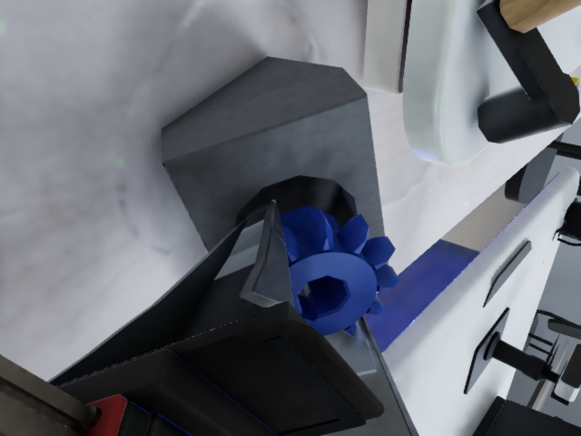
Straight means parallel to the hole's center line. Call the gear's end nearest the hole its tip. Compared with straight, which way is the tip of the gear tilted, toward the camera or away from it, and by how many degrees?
Away from the camera, 5°
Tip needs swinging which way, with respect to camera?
Toward the camera.
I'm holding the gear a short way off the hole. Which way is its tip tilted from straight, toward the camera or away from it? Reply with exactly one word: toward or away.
away
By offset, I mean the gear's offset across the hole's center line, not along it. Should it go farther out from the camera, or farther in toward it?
Farther in toward the camera, 2 mm.
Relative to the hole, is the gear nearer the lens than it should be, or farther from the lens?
Farther
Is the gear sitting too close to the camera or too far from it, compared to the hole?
Too far
